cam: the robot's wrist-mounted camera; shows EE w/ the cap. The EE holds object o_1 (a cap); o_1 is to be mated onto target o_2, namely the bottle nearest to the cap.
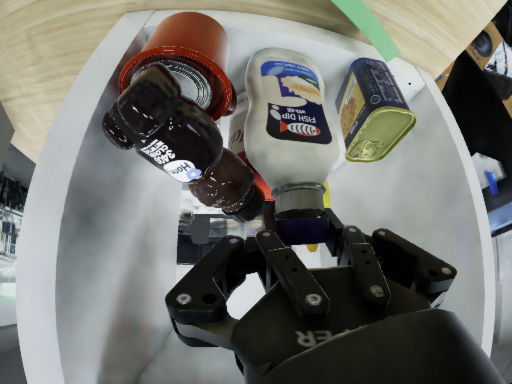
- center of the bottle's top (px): (300, 215)
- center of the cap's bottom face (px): (300, 219)
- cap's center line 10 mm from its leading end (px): (300, 233)
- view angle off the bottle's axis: 77°
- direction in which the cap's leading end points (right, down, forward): [-0.02, -0.98, 0.18]
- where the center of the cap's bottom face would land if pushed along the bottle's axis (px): (299, 215)
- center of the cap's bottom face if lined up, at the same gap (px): (300, 219)
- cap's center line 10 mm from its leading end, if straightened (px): (300, 233)
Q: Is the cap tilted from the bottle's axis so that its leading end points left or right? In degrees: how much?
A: 1° right
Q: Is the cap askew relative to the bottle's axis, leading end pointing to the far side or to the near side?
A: near side
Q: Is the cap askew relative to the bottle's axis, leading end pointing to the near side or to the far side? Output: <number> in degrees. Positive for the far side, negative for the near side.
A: -9
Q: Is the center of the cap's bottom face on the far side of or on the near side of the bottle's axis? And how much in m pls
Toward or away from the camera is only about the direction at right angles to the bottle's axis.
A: Hard to tell from this view: somewhere between 0.0060 m to the near side and 0.0070 m to the far side. A closer look or another angle would help.
